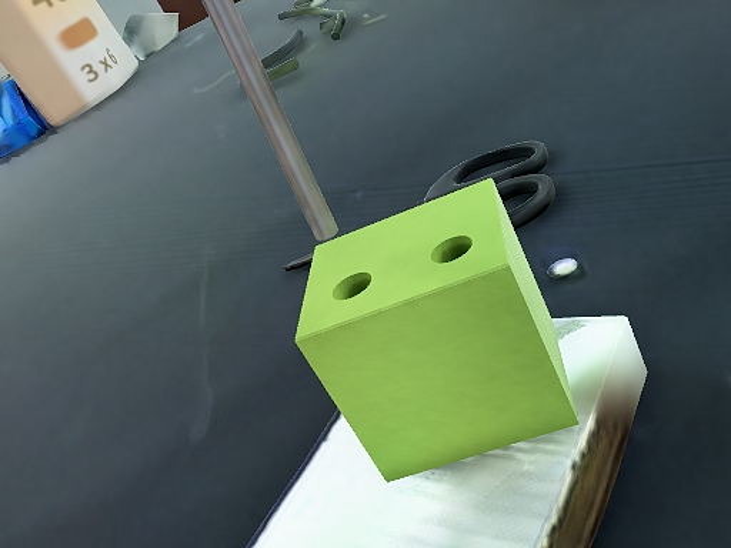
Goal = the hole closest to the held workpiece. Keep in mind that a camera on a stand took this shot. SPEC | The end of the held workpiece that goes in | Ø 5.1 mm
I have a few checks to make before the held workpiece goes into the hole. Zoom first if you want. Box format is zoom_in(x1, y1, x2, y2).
zoom_in(230, 90, 450, 310)
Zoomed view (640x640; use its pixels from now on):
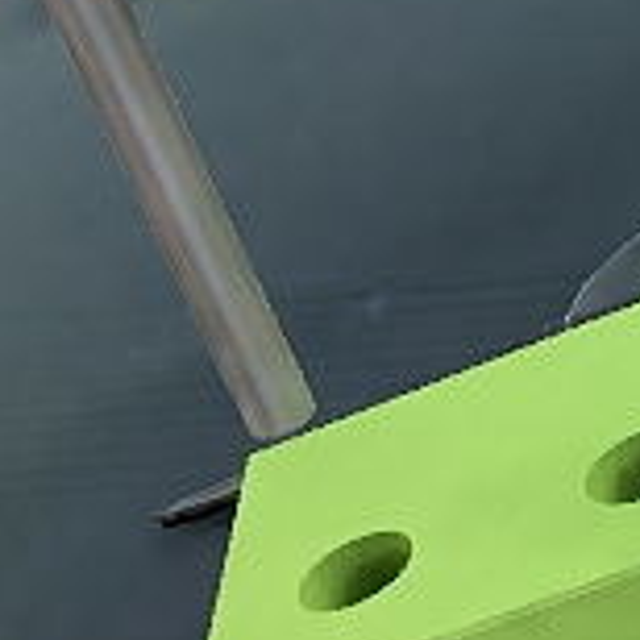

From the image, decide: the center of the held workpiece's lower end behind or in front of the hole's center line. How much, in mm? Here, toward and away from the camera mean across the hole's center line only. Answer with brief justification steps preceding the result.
Leading end at (283, 420), hole at (355, 571)
Gap along the axis ≈ 11.3 mm
Pushed straight in, it lands at (353, 543)
Its miss has a component of 24.6 px away from the viewer
Scale that way ≈ 6.43 px/mm
Offset = 24.6 / 6.43 = 3.8 mm
=> behind, 3.8 mm

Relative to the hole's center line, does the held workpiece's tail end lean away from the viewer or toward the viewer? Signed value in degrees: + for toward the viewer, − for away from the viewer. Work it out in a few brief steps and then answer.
If it were straight, the held workpiece would be seen about 66° from end-on
It's seen about 67° from end-on
Its tail end leans 67 - 66 = 1° away from the viewer, so its leading end points toward the viewer
=> -1

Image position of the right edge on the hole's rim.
(411, 539)

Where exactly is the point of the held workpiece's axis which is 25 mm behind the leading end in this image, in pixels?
(135, 101)

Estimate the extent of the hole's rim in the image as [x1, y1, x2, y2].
[297, 530, 413, 612]

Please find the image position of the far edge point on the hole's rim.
(340, 545)

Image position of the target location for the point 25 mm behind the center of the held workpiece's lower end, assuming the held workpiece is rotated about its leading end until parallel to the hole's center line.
(109, 115)

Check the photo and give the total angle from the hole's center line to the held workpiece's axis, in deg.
4°
